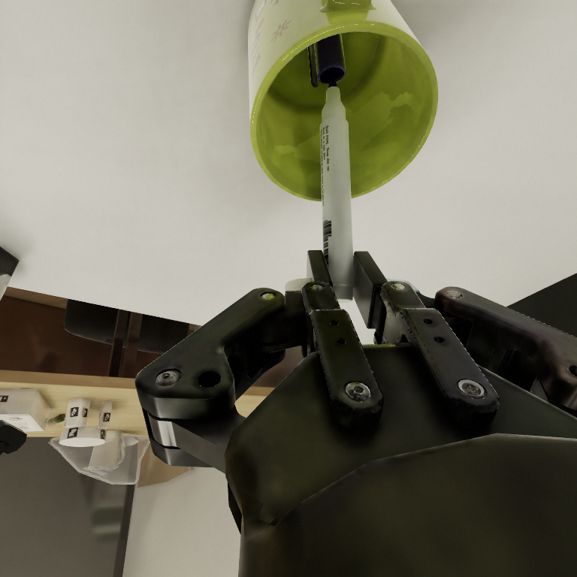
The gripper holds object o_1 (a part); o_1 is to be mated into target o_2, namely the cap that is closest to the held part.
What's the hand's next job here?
Swing the part's back end 4.5° to the right and 8.7° away from the viewer, pivoting on its leading end. Then guide it straight in.
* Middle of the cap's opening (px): [331, 75]
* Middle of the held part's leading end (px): [332, 79]
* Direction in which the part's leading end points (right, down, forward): [0.00, -0.98, 0.18]
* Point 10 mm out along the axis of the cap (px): [334, 93]
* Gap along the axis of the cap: 2.1 mm
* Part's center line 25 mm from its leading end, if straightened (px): [338, 123]
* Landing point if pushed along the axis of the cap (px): [332, 75]
